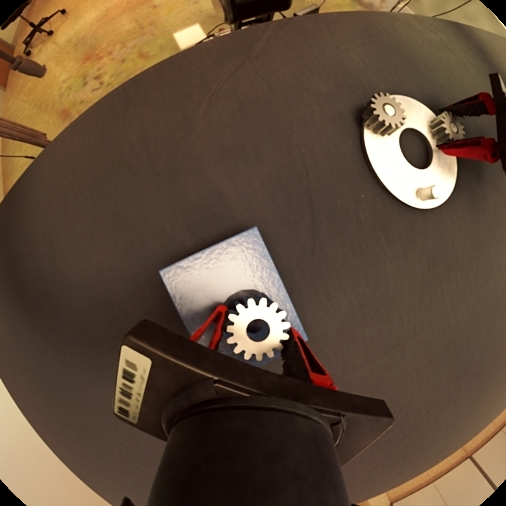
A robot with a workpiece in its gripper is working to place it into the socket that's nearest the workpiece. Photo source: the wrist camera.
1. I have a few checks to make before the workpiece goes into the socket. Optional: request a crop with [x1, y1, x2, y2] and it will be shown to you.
[180, 250, 300, 370]
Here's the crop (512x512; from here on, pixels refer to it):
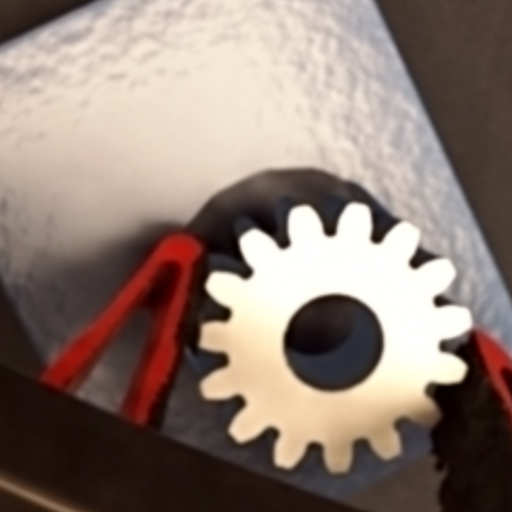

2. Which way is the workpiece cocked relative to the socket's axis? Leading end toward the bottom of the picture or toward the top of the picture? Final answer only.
down

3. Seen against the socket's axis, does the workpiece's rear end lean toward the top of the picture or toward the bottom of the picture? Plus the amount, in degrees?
up, 3°

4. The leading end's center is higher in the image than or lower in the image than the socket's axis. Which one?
lower

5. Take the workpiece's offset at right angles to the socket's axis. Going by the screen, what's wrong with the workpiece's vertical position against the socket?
It's low

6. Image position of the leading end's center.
(313, 313)

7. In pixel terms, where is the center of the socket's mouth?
(292, 290)

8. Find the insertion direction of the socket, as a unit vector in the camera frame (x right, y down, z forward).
[-0.19, 0.08, 0.98]

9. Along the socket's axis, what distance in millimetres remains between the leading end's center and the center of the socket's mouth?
4 mm

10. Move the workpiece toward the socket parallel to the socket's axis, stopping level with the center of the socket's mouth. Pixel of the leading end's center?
(309, 309)

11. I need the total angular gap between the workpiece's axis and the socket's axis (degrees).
5°
